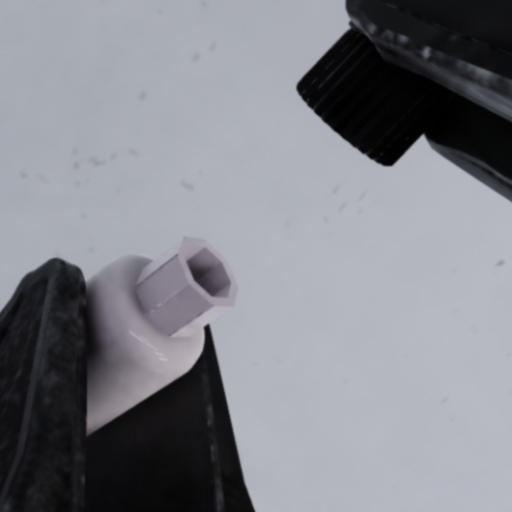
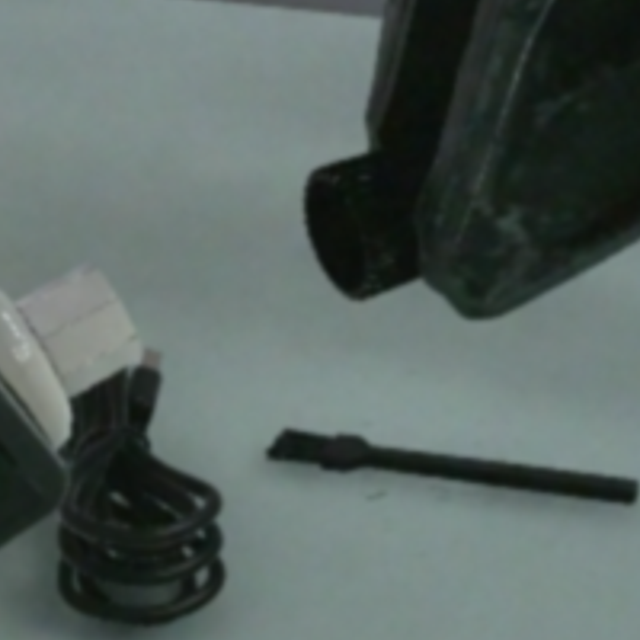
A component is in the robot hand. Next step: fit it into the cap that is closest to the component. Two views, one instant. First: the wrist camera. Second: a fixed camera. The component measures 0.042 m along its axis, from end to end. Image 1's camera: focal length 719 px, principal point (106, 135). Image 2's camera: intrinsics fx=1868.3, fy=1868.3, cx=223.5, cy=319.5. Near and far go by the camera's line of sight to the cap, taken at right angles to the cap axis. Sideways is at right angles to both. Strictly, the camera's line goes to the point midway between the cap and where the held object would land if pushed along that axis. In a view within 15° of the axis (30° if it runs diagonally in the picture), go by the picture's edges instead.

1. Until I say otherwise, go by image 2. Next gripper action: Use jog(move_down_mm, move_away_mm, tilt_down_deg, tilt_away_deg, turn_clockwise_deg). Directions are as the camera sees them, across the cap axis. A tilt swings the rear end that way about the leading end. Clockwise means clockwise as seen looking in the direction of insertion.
jog(0.3, 0.4, -10, -8, 0)
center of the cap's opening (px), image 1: (341, 126)
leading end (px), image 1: (208, 270)
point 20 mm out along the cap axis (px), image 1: (241, 231)
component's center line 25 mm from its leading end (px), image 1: (102, 348)
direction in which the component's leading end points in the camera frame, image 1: [0.61, -0.60, -0.52]
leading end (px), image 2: (114, 309)
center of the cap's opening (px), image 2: (335, 236)
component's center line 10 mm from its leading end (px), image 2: (34, 354)
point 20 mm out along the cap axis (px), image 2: (178, 290)
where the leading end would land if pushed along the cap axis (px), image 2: (336, 233)
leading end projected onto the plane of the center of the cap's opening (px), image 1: (344, 128)
